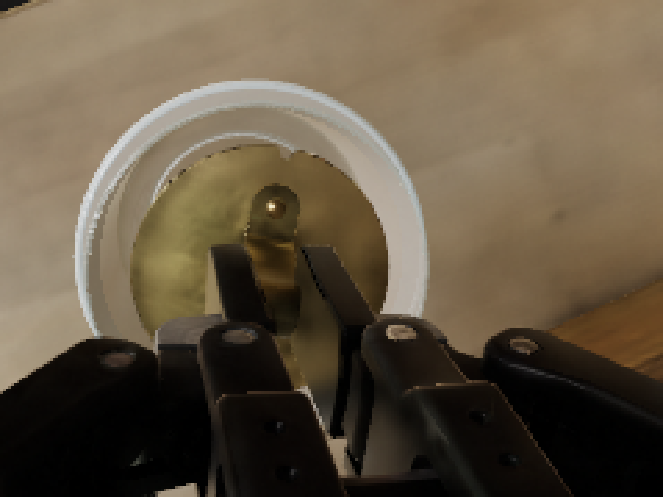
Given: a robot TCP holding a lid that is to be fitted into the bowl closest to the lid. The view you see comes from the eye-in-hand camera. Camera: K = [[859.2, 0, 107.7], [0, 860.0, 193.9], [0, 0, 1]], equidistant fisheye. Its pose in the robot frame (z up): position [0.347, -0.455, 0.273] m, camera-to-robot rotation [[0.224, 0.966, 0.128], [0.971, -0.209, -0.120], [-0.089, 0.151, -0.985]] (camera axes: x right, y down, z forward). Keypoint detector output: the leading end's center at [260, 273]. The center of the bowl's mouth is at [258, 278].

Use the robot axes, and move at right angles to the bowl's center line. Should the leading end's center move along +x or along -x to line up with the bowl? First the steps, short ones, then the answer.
Move right ≈ 0.7 mm, along [0.22, 0.97, 0.00]
Move down in the image ≈ 4.4 mm, along [0.97, -0.22, 0.00]
x: 0.7 × 0.22 + 4.4 × 0.97 = 4.4 mm
Answer: +x
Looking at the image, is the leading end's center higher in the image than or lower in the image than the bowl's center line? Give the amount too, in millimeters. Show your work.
Leading end at [260, 273], bowl at [258, 278]
Gap along the axis ≈ 12.3 mm
Pushed straight in, it lands at [256, 261]
Its miss has a component of 17.4 px up in the image
Scale that way ≈ 4.0 px/mm
Offset = 17.4 / 4.0 = 4.4 mm
Answer: higher, 4.4 mm
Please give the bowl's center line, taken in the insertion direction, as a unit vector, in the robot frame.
[0.00, 0.00, -1.00]
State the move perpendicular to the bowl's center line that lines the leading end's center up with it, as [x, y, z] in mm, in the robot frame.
[4.4, -0.3, 0.0]
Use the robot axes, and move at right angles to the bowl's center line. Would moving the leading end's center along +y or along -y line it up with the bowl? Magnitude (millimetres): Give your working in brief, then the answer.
Move right ≈ 0.7 mm, along [0.22, 0.97, 0.00]
Move down in the image ≈ 4.4 mm, along [0.97, -0.22, 0.00]
y: 0.7 × 0.97 + 4.4 × -0.22 = -0.3 mm
Answer: -y, 0.3 mm
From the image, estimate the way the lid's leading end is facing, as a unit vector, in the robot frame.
[-0.02, 0.03, -1.00]
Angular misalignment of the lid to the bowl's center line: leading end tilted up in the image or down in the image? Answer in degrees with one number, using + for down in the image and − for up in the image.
-1
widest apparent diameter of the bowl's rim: 339 px
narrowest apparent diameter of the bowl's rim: 324 px
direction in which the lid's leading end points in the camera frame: [0.11, -0.18, 0.98]
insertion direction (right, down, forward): [0.09, -0.15, 0.98]
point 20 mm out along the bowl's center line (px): [266, 300]
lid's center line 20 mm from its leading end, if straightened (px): [268, 296]
